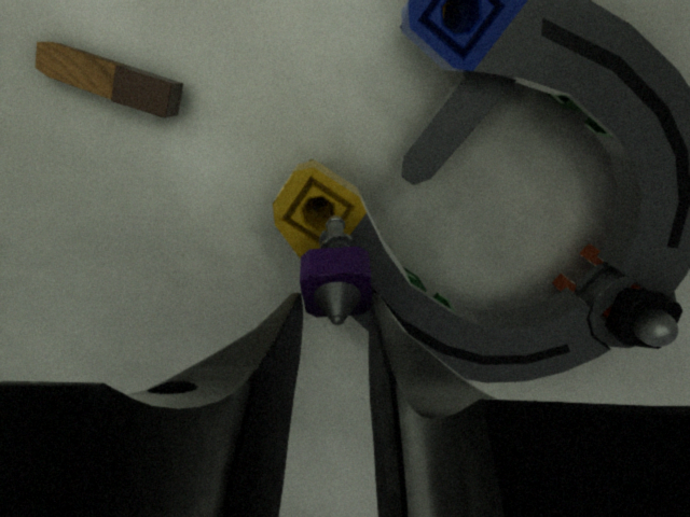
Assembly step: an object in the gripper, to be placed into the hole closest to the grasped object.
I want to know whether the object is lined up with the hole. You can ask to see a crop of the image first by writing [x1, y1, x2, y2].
[280, 160, 420, 300]
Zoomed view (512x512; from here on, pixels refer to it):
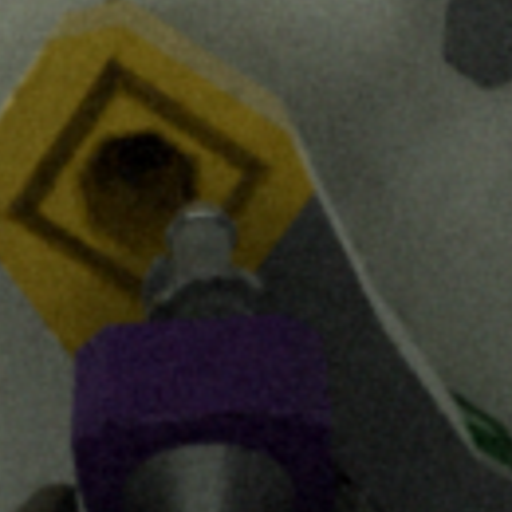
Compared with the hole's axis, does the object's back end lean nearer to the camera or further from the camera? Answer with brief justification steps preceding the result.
If it were straight, the object would be seen about 16° from end-on
It's seen about 43° from end-on
Its back end leans 43 - 16 = 27° further from the camera, so its leading end points nearer to the camera
Final answer: Further
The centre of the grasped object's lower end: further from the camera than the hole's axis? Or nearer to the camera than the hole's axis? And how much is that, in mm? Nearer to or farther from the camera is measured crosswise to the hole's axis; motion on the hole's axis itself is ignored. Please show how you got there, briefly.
Leading end at (200, 218), hole at (140, 192)
Gap along the axis ≈ 11.5 mm
Pushed straight in, it lands at (200, 187)
Its miss has a component of 9.4 px nearer to the camera
Scale that way ≈ 9.32 px/mm
Offset = 9.4 / 9.32 = 1.0 mm
Final answer: 1.0 mm nearer
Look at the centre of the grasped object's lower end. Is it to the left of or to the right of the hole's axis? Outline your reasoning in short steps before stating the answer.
Leading end at (200, 218), hole at (140, 192)
Gap along the axis ≈ 11.5 mm
Pushed straight in, it lands at (200, 187)
Its miss has a component of 60.3 px to the right
Scale that way ≈ 9.63 px/mm
Offset = 60.3 / 9.63 = 6.3 mm
Final answer: Right
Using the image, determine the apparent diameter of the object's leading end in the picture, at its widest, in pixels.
64
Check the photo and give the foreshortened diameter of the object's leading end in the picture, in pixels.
47
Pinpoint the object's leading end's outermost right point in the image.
(232, 219)
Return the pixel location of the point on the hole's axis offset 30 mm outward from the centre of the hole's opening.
(128, 285)
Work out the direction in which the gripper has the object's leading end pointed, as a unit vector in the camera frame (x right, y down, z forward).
[-0.03, -0.74, 0.67]
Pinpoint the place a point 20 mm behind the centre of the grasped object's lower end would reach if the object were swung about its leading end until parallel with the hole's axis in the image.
(201, 284)
